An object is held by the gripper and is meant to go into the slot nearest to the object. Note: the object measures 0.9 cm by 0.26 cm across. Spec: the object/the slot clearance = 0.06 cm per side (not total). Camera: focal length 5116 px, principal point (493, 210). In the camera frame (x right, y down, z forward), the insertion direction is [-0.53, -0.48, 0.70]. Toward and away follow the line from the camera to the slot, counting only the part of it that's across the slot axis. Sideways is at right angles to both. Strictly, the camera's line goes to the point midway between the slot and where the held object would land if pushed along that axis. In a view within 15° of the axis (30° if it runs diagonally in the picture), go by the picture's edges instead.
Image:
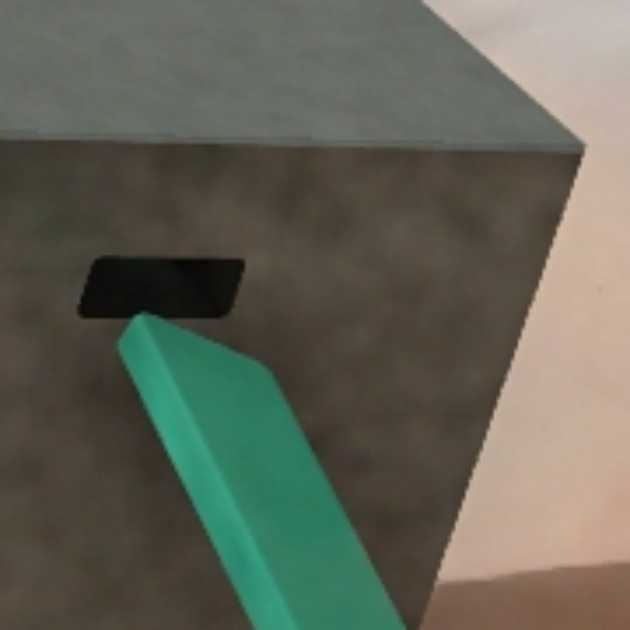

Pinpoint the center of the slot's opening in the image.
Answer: (162, 287)
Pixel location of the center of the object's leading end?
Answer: (189, 350)
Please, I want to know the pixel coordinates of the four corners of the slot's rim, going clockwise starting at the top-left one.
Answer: (93, 256), (248, 257), (229, 318), (74, 318)
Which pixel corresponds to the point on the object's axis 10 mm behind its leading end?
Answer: (238, 445)
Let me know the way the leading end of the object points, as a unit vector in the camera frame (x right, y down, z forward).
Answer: [-0.31, -0.49, 0.82]
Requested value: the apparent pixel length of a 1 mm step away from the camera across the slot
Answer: 13.1
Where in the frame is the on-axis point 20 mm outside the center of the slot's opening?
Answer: (344, 473)
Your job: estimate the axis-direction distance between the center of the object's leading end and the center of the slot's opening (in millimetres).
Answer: 4 mm
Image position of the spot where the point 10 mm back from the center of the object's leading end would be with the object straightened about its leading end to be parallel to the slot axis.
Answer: (279, 443)
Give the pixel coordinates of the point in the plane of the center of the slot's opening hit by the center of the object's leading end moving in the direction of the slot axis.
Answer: (156, 316)
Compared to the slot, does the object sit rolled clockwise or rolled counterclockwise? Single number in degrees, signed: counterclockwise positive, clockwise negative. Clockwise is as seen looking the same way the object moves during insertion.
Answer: -15
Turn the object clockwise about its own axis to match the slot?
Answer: No
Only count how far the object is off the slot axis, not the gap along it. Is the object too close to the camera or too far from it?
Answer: Too far
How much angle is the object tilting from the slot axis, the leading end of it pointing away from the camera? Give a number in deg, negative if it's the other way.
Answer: 10
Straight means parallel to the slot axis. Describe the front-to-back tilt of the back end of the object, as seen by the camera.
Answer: Leaning toward the camera
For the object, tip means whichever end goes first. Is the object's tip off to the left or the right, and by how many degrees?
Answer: The right, 10°
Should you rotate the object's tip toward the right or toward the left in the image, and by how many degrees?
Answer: Toward the left, 10°
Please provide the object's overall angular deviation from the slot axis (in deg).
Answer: 14°
